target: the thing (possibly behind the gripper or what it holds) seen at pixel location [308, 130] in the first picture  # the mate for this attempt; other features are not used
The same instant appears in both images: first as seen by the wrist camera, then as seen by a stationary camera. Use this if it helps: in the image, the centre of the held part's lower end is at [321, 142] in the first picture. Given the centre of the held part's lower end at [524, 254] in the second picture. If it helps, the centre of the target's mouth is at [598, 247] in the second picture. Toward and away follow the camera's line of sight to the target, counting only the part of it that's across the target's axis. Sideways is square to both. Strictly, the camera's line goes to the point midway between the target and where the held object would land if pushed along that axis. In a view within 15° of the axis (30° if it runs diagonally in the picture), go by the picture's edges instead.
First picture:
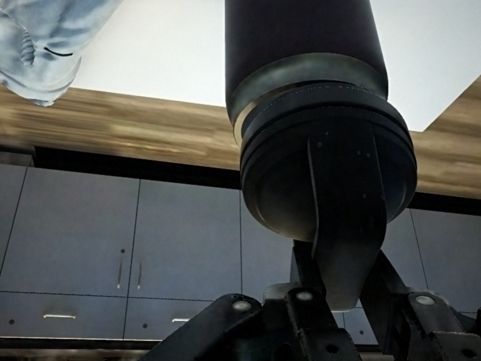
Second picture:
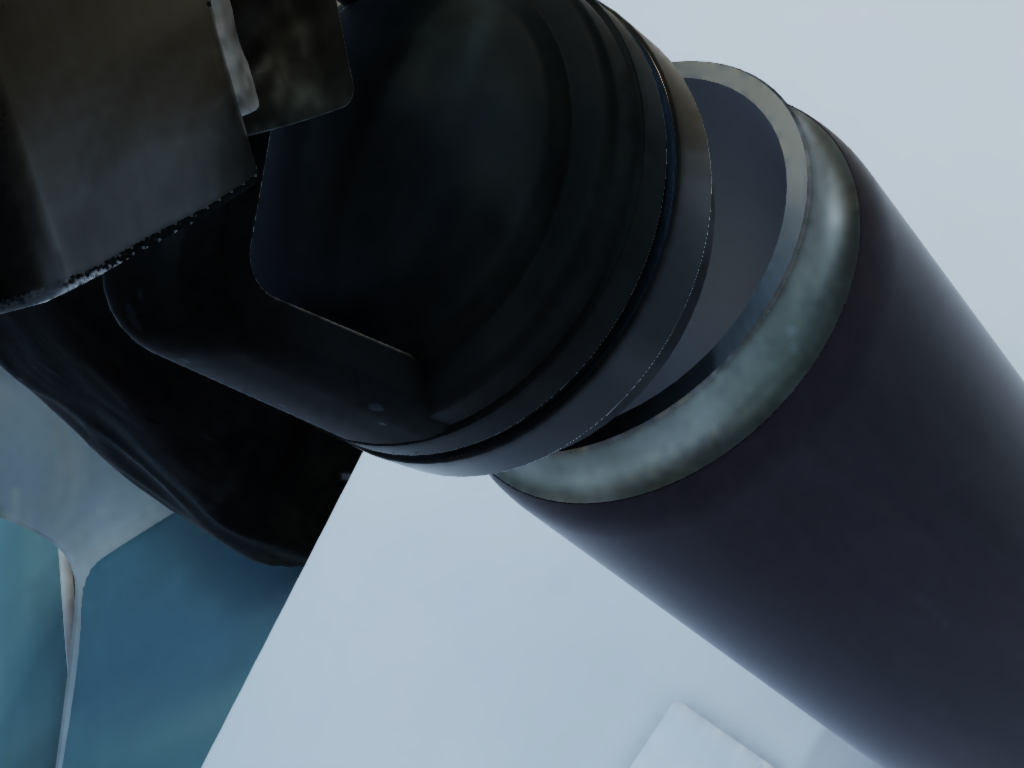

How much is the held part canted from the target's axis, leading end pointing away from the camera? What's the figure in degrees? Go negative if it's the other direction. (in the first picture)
13
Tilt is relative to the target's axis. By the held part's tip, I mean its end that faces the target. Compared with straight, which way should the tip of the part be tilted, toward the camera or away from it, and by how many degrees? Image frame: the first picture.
Toward the camera, 13°
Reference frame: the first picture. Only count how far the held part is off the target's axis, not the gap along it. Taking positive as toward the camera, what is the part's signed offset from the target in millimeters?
+8.3 mm
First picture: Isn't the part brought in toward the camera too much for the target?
Yes
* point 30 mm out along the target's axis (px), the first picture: [314, 182]
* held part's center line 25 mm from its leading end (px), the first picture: [326, 181]
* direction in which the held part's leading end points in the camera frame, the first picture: [0.04, -0.75, 0.66]
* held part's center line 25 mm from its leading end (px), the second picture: [429, 200]
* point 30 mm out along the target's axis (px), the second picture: [496, 146]
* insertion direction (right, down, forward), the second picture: [0.57, 0.47, 0.68]
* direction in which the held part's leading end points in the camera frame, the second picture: [0.57, 0.26, 0.78]
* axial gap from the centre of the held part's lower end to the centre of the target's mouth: 13.4 mm
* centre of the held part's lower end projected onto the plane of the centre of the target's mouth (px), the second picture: [568, 296]
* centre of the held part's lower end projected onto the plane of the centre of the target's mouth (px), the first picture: [318, 119]
